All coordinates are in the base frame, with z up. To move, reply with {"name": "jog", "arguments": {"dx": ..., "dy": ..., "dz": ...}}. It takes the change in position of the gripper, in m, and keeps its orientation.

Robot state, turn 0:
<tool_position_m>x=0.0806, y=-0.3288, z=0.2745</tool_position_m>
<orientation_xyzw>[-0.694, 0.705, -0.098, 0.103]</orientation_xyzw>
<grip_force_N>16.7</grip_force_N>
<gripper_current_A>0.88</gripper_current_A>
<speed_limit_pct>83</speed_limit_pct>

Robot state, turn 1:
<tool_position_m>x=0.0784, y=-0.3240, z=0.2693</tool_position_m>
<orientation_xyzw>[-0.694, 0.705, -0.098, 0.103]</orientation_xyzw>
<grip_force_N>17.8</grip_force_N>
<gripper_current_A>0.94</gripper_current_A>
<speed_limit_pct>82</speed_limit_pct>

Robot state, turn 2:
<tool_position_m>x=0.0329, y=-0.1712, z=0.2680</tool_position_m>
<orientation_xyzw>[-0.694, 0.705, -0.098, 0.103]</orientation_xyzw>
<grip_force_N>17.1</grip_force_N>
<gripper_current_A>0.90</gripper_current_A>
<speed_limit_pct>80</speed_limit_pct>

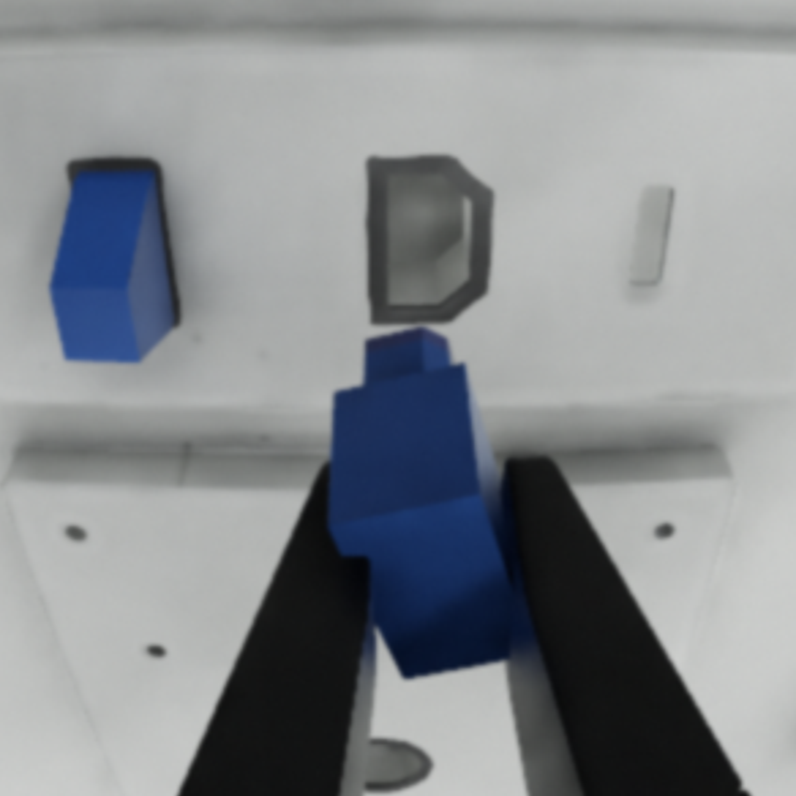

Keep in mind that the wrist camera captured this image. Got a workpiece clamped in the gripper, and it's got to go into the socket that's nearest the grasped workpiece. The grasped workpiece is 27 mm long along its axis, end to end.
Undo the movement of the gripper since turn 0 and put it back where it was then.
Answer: {"name": "jog", "arguments": {"dx": 0.0477, "dy": -0.1576, "dz": 0.0065}}

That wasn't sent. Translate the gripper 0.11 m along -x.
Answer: {"name": "jog", "arguments": {"dx": -0.1100, "dy": 0.0000, "dz": 0.0000}}

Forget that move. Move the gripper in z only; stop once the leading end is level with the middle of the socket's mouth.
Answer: {"name": "jog", "arguments": {"dx": 0.0000, "dy": 0.0000, "dz": -0.0243}}
